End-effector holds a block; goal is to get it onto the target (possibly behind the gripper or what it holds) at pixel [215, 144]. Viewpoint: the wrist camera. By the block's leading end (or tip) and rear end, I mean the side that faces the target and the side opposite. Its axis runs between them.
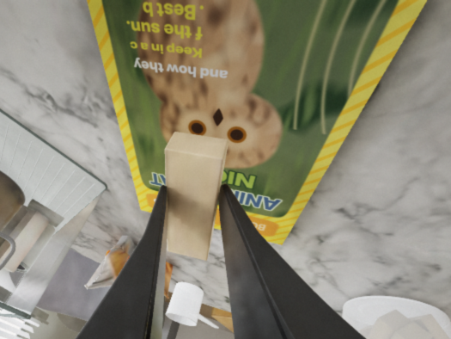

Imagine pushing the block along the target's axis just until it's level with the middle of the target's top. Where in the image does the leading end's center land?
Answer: [211, 150]

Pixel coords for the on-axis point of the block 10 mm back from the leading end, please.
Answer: [191, 207]

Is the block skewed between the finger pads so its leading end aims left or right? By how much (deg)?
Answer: 17° right

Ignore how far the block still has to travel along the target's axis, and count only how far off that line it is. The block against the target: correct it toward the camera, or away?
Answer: toward the camera

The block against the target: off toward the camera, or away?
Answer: away

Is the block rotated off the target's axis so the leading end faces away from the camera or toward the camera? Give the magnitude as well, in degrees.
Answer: 9° away

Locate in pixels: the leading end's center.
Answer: [196, 195]

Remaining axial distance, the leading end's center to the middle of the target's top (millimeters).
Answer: 37.0 mm

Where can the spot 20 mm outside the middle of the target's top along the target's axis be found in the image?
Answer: [207, 167]

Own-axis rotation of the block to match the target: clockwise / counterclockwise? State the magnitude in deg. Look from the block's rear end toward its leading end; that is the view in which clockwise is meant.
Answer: 0°

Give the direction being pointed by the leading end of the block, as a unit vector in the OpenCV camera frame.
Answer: [0.27, -0.68, 0.68]

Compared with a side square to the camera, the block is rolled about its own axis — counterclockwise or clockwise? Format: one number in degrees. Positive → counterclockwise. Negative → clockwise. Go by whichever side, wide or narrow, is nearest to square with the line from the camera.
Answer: 10

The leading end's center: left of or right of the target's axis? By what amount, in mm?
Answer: 0.7 mm left

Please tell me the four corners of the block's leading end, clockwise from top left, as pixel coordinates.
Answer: [174, 130], [229, 138], [211, 241], [174, 232]
